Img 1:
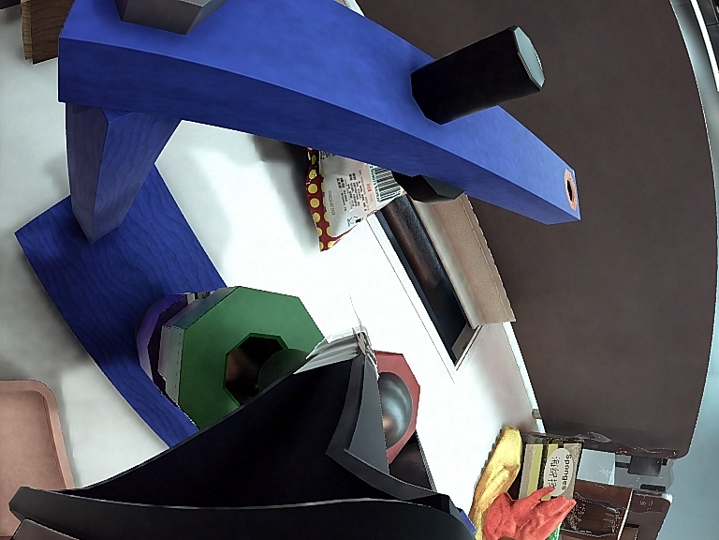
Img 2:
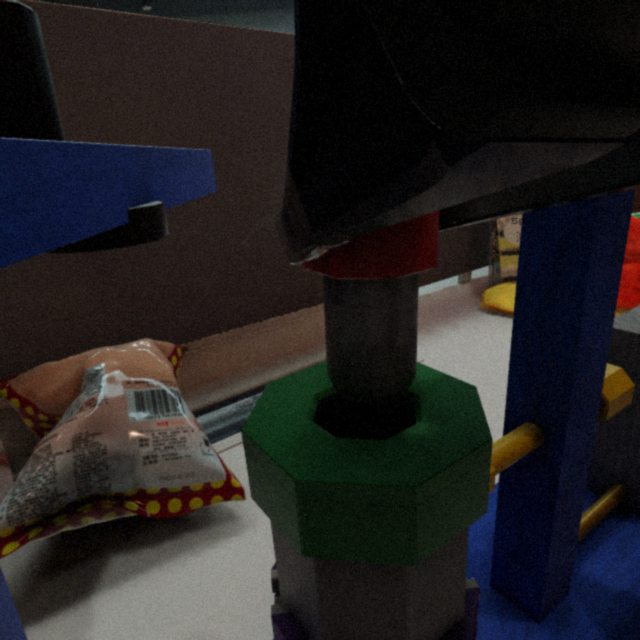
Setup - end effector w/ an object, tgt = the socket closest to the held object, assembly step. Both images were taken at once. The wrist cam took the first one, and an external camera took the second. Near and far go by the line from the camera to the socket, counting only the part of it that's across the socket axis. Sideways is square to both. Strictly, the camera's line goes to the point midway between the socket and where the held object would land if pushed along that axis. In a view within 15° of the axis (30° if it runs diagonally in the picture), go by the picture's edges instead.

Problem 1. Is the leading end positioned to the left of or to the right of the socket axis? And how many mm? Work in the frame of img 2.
2.3 mm right
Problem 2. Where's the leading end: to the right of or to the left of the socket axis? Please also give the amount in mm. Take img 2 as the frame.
2.3 mm right
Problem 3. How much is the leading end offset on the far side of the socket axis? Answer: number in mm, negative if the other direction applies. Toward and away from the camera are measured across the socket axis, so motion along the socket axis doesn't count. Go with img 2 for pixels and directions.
8.0
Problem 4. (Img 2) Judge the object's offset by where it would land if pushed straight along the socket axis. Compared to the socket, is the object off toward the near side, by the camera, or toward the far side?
Toward the far side, 8.0 mm.
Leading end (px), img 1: (282,379)
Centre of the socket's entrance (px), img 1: (261,373)
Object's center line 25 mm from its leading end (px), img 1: (320,393)
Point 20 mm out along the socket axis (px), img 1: (288,383)
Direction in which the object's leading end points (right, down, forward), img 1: [-0.66, 0.06, 0.75]
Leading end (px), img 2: (371,386)
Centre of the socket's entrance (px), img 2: (363,407)
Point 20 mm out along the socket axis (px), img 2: (361,339)
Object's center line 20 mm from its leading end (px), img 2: (370,320)
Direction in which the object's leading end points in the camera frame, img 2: [0.05, 0.94, 0.35]
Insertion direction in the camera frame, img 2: [0.06, 0.94, 0.33]
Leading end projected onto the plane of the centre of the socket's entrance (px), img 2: (371,393)
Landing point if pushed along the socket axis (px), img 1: (279,378)
